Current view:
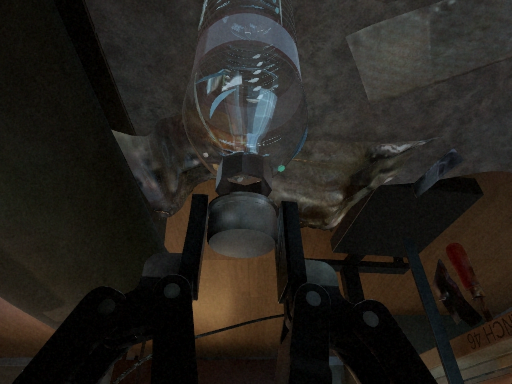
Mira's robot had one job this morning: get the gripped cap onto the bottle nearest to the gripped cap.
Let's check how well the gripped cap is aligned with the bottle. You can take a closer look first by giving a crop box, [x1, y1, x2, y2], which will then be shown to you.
[180, 160, 300, 280]
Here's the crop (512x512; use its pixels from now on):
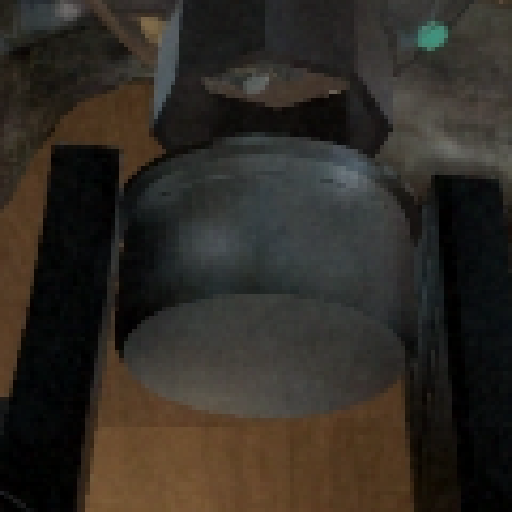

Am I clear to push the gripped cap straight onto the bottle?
Not yet. Tilt the gripped cap's tail end 4 degrees to the near side, pivoting on its leading end. Move the gripped cap 4.3 mm to the near side. Then slide it straight on.
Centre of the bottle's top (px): (271, 131)
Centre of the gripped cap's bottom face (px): (269, 218)
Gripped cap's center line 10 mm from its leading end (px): (266, 307)
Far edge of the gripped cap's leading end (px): (267, 290)
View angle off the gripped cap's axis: 59 degrees
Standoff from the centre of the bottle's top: 7.7 mm
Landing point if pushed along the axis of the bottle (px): (271, 156)
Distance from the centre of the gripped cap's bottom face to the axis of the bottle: 4.3 mm
